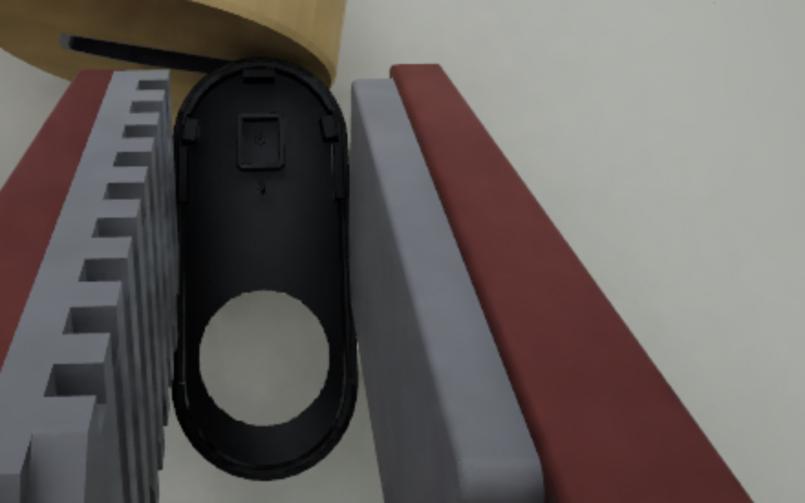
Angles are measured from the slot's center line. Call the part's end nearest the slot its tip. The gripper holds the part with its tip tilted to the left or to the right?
The tip is tilted to the left.

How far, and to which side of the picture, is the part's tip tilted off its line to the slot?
11° to the left

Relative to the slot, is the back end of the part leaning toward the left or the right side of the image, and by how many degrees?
Toward the right side, 11 degrees

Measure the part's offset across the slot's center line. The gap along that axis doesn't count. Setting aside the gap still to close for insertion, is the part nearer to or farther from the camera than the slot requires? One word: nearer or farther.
nearer

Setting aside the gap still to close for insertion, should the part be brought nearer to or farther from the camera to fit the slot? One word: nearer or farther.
farther

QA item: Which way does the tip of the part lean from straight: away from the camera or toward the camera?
The tip leans 2° toward the camera.

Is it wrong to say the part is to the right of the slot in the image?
No
